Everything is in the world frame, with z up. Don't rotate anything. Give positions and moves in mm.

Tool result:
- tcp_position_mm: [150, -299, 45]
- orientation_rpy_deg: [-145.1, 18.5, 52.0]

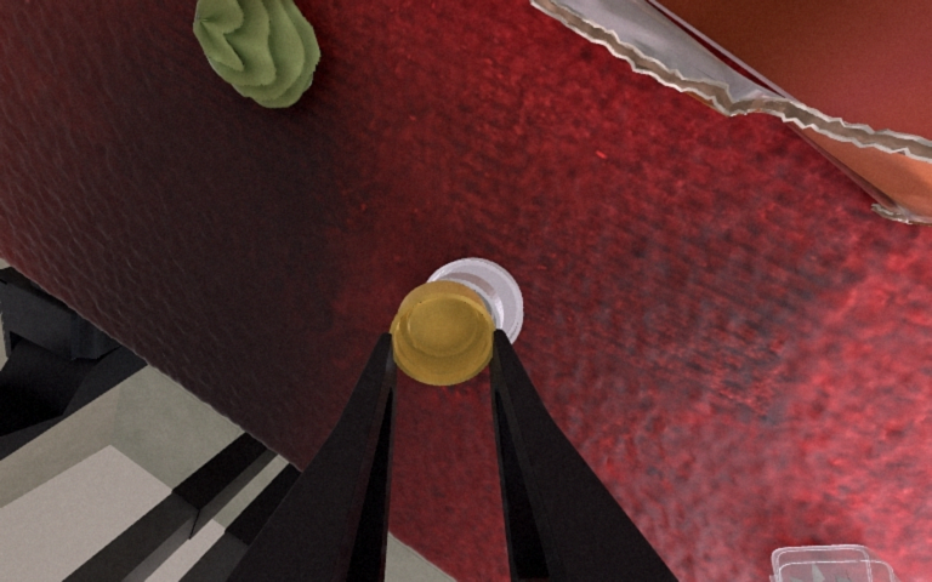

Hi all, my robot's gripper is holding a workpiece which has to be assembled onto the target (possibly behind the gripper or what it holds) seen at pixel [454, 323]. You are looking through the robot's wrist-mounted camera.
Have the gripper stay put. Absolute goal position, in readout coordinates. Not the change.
[150, -299, 45]
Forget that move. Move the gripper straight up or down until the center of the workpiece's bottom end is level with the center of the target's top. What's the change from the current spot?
[0, 0, -14]
